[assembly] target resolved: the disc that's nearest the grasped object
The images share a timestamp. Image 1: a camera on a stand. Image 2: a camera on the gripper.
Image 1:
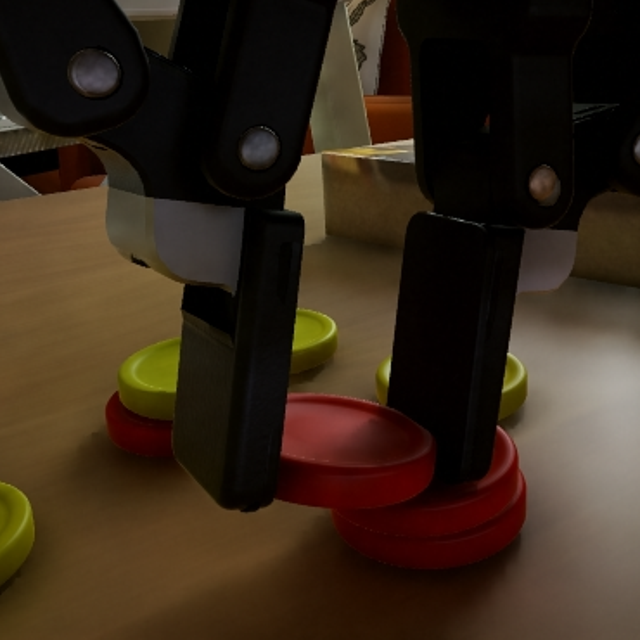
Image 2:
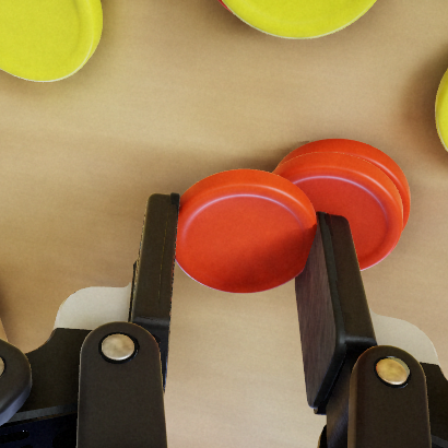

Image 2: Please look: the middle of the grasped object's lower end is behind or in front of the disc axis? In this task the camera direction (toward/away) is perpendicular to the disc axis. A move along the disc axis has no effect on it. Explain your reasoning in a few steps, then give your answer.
Image 2: leading end at (243, 226), disc at (326, 225)
Image 1: leading end at (324, 463), disc at (417, 448)
Let g be the gap along the axis, d the offset away from image 2's camera, and s the offset to the right in image 2
s ≈ -17.6 mm
In image 2 it looks 3.2 mm out along the axis: 0.66 g + 0.75 d + 0.07 s = 3.2
In image 1 it looks -1.9 mm out along the axis: 0.87 g - 0.41 d + 0.26 s = -1.9
Solving: g = 4.1 mm, d = 2.3 mm
Final answer: Behind
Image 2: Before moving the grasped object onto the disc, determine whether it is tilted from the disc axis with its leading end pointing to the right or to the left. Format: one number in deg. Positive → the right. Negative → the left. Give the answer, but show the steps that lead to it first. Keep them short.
Leading end at (243, 226)
10 mm back along its center line: (244, 258)
If it were straight, that would be at (233, 258)
The difference has a component of 10.4 px to the right
At about 4.84 px/mm, that's 10.4 / 4.84 = 2.1 mm
Its tail end leans asin(2.1 / 10) = 12° that way, so its leading end points to the left
Final answer: -12
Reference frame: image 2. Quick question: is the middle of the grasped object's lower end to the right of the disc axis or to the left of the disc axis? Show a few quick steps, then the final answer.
Leading end at (243, 226), disc at (326, 225)
Gap along the axis ≈ 4.2 mm
Pushed straight on, it lands at (247, 214)
Its miss has a component of 80.2 px to the left
Scale that way ≈ 4.56 px/mm
Offset = 80.2 / 4.56 = 17.6 mm
Final answer: Left
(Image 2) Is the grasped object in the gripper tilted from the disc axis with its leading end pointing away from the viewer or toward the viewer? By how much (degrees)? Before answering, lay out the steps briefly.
If it were straight, the grasped object would be seen about 43° from end-on
It's seen about 41° from end-on
Its tail end leans 43 - 41 = 2° toward the viewer, so its leading end points away from the viewer
Final answer: Away, 2°
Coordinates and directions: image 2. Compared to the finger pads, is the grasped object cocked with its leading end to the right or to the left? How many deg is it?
0°
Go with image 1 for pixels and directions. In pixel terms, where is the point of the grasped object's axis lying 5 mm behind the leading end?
(328, 430)
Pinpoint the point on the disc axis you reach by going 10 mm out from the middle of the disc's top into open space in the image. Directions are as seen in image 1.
(415, 390)
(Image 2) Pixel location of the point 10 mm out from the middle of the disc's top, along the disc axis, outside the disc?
(321, 256)
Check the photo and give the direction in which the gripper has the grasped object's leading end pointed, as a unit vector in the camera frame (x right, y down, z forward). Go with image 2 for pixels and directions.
[0.01, -0.66, 0.75]
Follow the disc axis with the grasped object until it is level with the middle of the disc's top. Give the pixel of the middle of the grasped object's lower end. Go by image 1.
(326, 488)
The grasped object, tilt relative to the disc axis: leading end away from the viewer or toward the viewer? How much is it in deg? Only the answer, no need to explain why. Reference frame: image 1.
Toward, 9°
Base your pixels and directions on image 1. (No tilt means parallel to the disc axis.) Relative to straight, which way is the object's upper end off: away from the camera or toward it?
Its upper end is off away from the camera.
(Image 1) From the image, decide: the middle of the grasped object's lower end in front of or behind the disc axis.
In front
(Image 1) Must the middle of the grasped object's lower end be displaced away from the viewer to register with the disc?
Yes
